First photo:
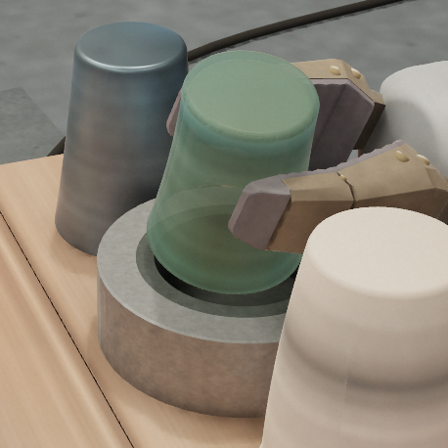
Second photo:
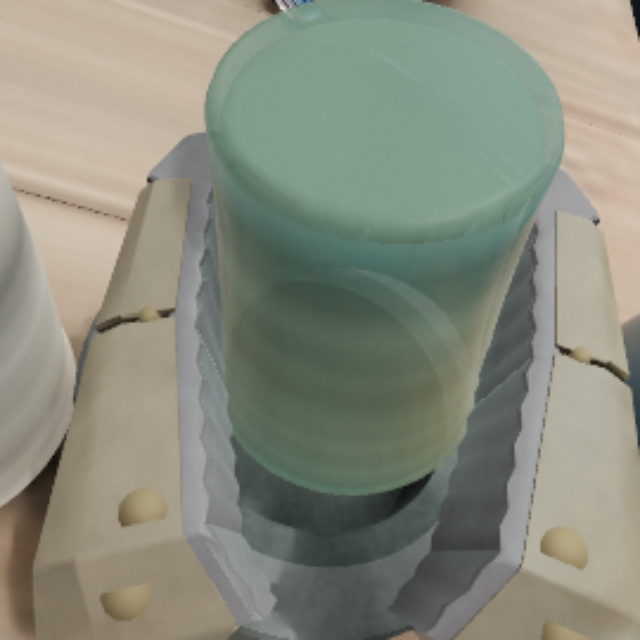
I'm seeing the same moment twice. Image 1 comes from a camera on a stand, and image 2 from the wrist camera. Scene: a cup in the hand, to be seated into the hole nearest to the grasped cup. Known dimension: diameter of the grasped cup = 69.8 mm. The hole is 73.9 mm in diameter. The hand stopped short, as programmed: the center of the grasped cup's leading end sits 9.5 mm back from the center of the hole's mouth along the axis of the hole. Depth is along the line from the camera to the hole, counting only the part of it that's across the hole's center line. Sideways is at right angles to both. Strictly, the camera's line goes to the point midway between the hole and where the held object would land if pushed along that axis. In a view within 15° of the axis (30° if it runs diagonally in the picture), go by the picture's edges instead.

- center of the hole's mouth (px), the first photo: (237, 258)
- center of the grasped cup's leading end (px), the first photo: (224, 236)
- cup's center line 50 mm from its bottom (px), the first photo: (240, 153)
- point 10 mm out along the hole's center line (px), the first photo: (238, 239)
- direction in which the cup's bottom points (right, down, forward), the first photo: [-0.06, 0.74, 0.67]
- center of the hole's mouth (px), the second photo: (319, 394)
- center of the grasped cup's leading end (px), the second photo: (347, 367)
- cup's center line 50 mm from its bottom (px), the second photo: (365, 241)
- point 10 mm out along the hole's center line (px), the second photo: (329, 377)
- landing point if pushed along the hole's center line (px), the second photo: (336, 383)
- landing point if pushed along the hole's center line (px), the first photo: (224, 254)
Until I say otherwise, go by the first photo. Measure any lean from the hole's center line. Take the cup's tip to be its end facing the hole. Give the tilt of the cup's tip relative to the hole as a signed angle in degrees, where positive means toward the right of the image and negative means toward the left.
-6°
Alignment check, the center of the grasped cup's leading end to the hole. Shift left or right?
right
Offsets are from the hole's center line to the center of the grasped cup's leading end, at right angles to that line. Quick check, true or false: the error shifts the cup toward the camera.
False
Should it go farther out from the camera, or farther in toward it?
Farther in toward the camera, 2.1 mm.
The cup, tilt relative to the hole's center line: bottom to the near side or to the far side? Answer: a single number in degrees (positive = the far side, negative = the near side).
12
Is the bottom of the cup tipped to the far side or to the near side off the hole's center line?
far side
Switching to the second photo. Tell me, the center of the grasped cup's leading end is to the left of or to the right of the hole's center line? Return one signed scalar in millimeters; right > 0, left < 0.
2.3
